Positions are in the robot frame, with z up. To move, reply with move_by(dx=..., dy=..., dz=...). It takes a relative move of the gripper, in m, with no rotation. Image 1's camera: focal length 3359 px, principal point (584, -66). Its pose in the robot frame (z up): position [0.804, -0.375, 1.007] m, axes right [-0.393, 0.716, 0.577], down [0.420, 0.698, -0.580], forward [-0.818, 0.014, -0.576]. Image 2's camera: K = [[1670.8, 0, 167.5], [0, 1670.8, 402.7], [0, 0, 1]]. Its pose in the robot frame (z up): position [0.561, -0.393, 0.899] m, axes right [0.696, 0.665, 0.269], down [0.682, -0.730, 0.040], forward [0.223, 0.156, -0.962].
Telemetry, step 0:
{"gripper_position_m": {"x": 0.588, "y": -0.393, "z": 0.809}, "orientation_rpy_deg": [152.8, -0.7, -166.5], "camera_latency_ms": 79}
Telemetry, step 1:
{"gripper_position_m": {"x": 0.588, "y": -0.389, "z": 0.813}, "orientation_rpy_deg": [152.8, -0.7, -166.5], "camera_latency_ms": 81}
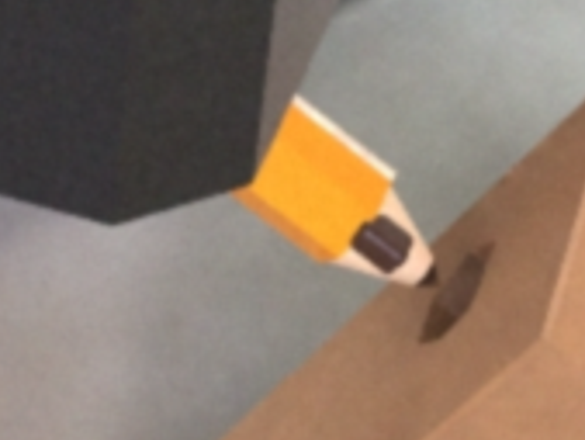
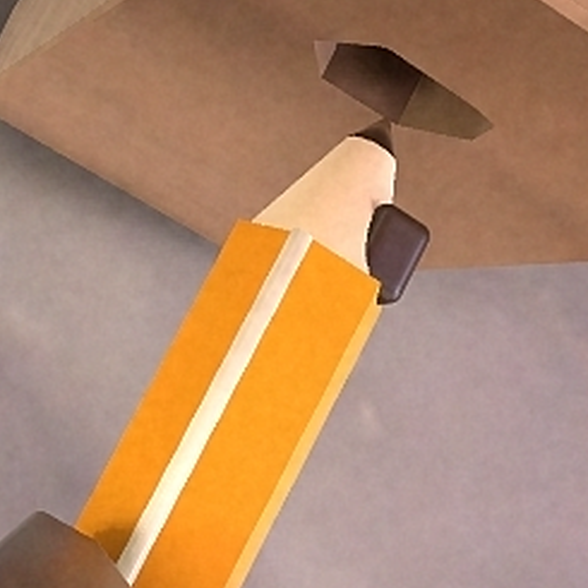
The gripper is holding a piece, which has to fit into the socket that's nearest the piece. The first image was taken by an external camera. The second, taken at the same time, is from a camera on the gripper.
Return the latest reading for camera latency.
81 ms
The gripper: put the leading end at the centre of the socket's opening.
move_by(dx=-0.001, dy=0.001, dz=0.000)
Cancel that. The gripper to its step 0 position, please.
move_by(dx=0.000, dy=-0.004, dz=-0.004)
